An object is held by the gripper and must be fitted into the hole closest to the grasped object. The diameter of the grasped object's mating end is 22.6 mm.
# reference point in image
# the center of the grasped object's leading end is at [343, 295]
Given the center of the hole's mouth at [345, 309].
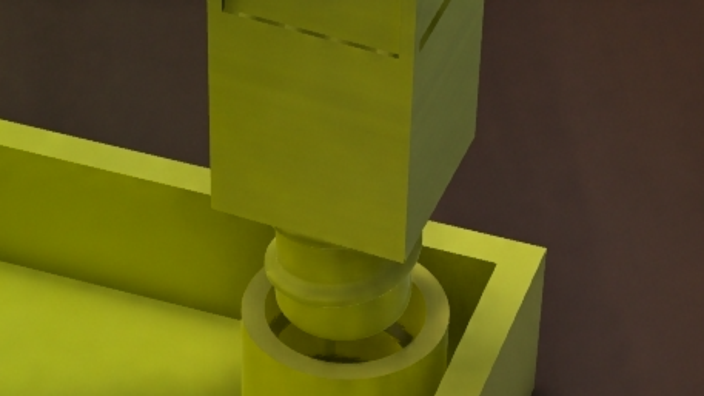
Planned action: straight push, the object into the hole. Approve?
Not yet. Swing the object's top 3.4° to the far side, pivoting on its bottom. Then slide it straight in.
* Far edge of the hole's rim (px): [346, 256]
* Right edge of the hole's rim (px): [427, 311]
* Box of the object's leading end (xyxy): [275, 249, 410, 342]
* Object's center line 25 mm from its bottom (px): [346, 173]
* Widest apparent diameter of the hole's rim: 160 px
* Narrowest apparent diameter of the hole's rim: 107 px
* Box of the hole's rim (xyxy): [265, 256, 424, 363]
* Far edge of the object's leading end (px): [344, 248]
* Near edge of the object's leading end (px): [341, 343]
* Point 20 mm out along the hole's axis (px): [348, 208]
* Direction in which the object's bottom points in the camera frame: [-0.04, 0.72, 0.69]
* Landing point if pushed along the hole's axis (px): [342, 310]
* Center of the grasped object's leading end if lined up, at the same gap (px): [345, 294]
